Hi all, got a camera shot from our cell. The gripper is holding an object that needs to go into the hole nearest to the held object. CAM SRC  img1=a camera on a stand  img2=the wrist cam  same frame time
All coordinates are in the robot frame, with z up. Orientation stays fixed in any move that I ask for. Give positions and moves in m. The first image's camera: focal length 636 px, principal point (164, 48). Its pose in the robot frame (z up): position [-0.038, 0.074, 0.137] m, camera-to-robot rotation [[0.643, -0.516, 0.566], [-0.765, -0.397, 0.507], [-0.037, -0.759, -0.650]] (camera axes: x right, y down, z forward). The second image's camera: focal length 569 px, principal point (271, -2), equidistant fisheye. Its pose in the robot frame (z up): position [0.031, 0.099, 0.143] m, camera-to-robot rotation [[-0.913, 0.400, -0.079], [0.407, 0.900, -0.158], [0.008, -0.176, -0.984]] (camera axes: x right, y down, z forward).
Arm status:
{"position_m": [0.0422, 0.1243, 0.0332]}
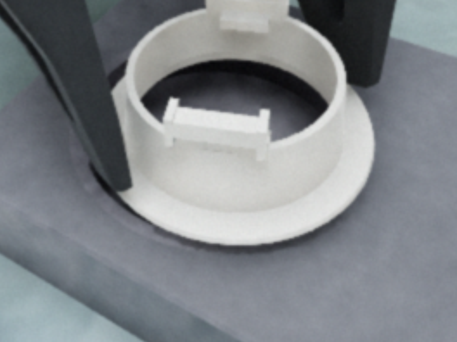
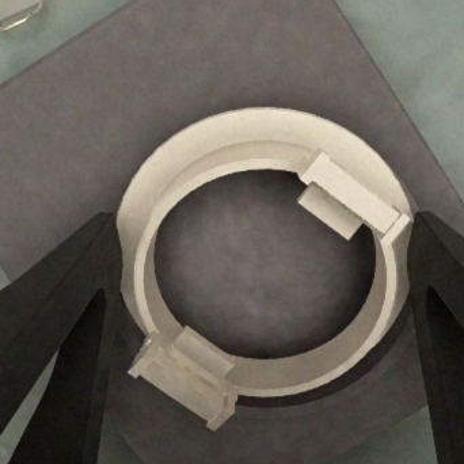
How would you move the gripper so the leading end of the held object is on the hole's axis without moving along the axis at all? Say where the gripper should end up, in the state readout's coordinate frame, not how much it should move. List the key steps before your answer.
Now at [0.0422, 0.1243, 0.0332]
Move by [0.0020, 0.0059, 0.0000]
x: 0.0422 + 0.0020 = 0.0442
y: 0.1243 + 0.0059 = 0.1302
z: 0.0332 + 0.0000 = 0.0332
=> [0.0442, 0.1302, 0.0332]
